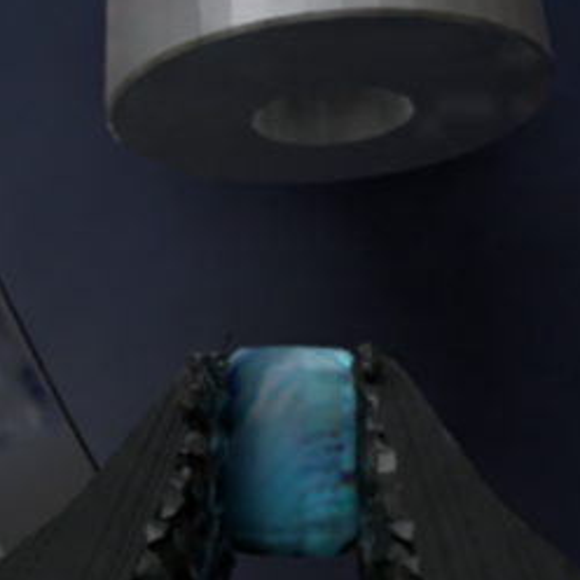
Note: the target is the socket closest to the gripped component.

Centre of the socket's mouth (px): (333, 117)
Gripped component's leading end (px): (293, 352)
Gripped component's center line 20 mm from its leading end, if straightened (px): (308, 532)
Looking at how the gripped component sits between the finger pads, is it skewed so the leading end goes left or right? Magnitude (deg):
Right, 1.3 degrees
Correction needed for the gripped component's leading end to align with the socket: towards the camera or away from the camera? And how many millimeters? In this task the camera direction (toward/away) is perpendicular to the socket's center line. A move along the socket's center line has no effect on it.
Away, 7.9 mm
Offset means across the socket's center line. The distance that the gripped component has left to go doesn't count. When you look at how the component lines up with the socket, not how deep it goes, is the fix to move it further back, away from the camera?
Yes
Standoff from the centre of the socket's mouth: 30.0 mm
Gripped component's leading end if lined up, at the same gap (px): (355, 354)
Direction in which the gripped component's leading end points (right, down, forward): [0.01, -0.93, 0.37]
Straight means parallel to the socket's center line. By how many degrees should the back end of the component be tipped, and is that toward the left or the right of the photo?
5.2°, toward the right.
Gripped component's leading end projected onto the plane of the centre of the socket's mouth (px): (274, 99)
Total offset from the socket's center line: 10.5 mm
